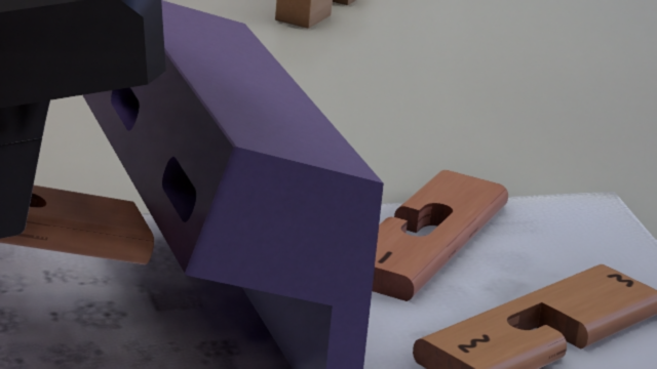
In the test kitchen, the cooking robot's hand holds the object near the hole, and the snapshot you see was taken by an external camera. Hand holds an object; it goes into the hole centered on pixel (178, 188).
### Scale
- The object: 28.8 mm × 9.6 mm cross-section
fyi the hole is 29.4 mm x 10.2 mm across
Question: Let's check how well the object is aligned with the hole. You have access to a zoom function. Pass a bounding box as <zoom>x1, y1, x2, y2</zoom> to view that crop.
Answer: <zoom>0, 79, 290, 369</zoom>
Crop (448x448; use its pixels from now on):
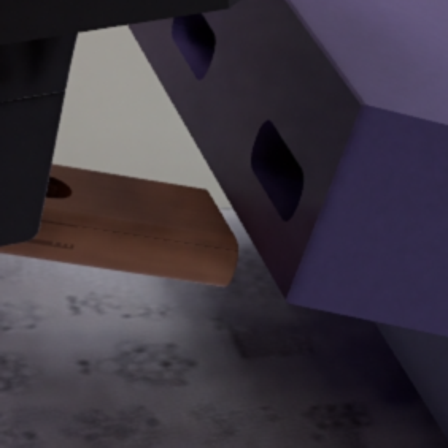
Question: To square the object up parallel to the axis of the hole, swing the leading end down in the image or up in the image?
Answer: down
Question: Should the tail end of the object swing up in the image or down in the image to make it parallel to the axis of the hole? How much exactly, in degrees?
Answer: 3° up
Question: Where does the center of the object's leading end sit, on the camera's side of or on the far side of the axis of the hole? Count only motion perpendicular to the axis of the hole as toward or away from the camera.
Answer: far side
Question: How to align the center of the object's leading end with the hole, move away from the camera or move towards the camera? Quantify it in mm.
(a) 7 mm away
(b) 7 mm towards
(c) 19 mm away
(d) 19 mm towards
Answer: d
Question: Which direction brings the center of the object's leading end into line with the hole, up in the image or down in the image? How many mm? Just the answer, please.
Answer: 15 mm up
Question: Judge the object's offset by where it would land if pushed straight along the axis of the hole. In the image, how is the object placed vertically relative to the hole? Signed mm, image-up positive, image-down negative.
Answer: -15 mm
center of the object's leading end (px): [214, 237]
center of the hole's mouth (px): [276, 169]
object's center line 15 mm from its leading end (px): [138, 225]
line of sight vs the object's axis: 70°
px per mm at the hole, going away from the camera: 2.0
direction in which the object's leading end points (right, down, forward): [0.89, 0.16, 0.44]
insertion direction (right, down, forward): [0.87, 0.21, 0.44]
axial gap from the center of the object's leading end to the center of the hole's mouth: 2 mm
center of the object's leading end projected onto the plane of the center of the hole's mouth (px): [222, 238]
